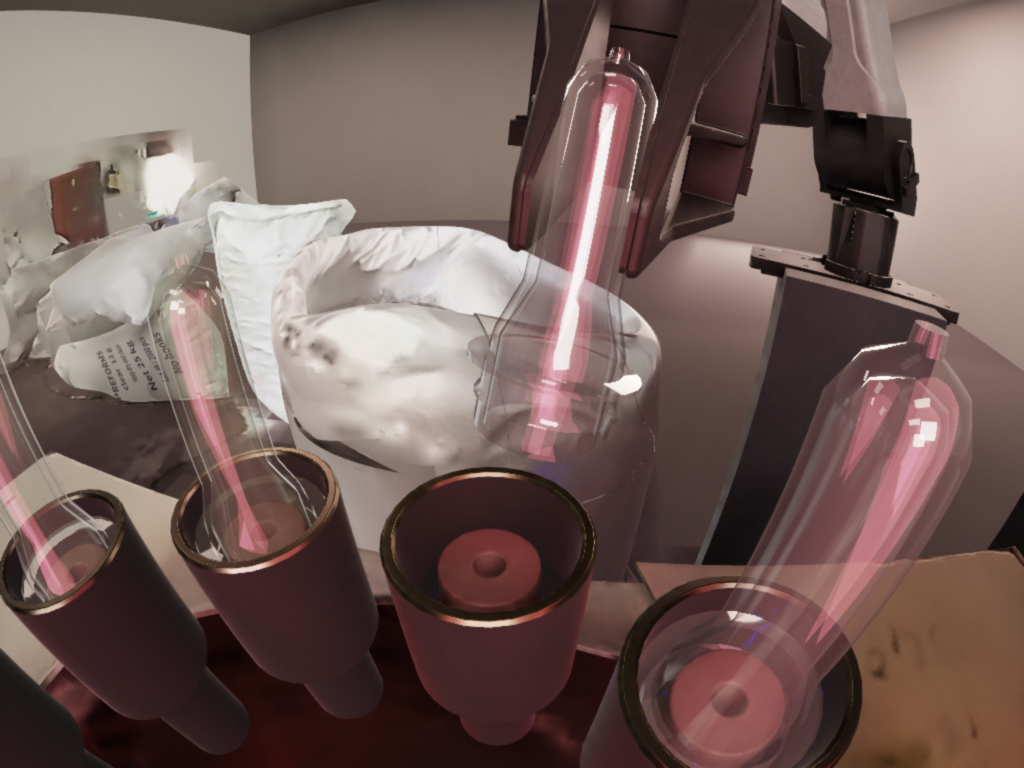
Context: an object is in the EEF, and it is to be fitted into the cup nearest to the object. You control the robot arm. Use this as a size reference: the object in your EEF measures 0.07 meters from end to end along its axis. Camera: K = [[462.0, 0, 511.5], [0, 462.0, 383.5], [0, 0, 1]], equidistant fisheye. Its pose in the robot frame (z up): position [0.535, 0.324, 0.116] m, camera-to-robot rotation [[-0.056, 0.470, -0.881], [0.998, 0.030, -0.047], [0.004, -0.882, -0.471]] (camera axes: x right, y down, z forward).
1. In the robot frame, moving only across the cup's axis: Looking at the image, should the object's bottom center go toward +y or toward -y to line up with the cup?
-y

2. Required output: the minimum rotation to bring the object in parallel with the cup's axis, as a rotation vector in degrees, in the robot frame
[10, 9, 0]

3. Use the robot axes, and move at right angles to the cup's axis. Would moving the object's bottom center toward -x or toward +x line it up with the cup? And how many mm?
15.1 mm +x

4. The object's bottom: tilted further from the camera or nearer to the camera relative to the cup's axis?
Nearer

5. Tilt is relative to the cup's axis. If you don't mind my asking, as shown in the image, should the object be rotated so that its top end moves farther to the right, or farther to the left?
Its top end should move 10.7° farther to the left.

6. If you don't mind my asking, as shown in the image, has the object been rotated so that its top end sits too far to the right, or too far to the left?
Its top end sits 10.7° too far to the right.

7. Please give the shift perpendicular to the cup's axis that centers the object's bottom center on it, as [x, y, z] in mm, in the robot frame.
[15.1, -8.6, 0.0]

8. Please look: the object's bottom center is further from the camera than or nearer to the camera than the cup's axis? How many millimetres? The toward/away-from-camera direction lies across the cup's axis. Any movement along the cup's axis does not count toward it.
14.7 mm further

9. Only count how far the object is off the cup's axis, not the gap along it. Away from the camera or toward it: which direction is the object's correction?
Toward the camera.
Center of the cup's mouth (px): (487, 532)
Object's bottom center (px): (539, 428)
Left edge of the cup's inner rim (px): (394, 528)
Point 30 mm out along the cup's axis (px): (482, 383)
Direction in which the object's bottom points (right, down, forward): [-0.19, 0.92, 0.33]
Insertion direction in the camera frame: [0.00, 0.88, 0.47]
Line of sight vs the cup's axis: 43.5 degrees
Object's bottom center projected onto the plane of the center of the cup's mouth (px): (537, 480)
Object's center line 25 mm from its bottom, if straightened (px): (544, 299)
